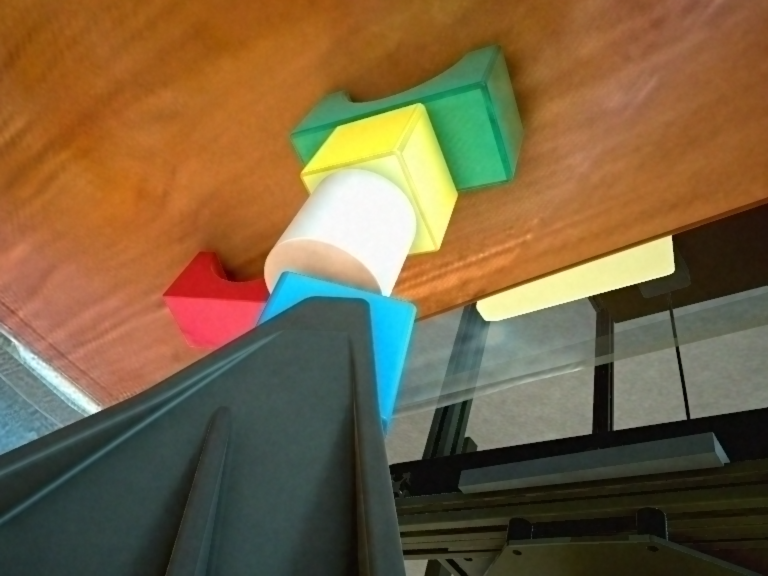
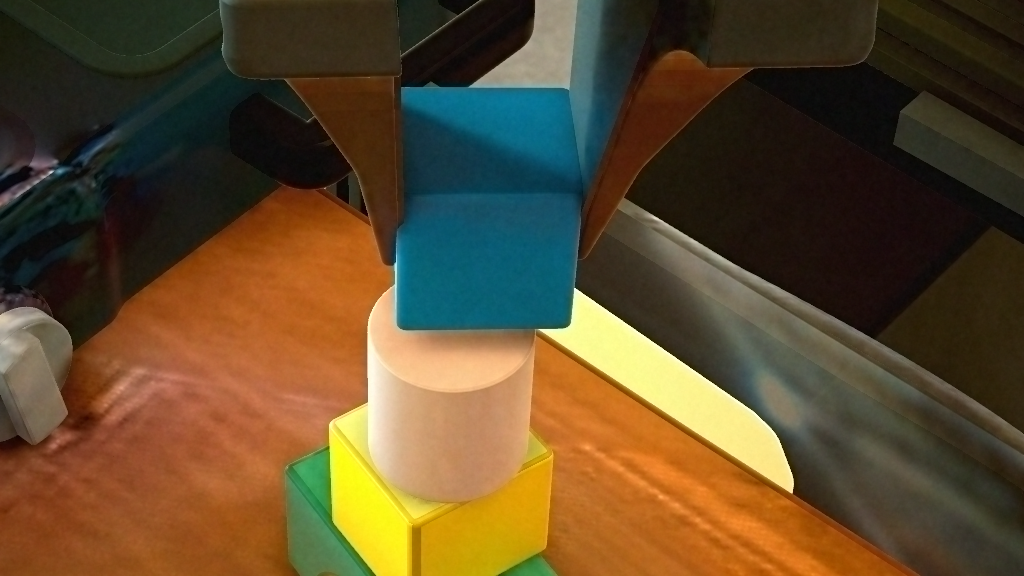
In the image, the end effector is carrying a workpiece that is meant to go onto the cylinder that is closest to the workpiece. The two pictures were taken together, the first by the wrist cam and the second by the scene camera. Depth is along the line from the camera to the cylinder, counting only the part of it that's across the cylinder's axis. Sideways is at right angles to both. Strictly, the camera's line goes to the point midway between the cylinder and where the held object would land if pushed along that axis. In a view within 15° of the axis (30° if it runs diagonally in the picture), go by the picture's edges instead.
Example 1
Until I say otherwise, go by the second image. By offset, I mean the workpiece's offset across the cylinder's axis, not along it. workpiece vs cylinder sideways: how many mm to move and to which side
4.4 mm, left
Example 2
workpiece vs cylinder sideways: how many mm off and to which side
4.4 mm, right
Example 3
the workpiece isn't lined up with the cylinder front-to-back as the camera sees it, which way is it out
back, away from the camera
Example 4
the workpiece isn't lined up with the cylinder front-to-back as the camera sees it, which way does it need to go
forward, toward the camera
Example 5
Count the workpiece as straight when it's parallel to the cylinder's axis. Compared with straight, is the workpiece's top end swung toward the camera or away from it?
The top end is swung away from the camera.
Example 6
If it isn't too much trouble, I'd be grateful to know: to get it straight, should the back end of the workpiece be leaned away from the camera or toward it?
Toward
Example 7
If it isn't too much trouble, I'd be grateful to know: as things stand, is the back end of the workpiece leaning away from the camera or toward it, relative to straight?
Away
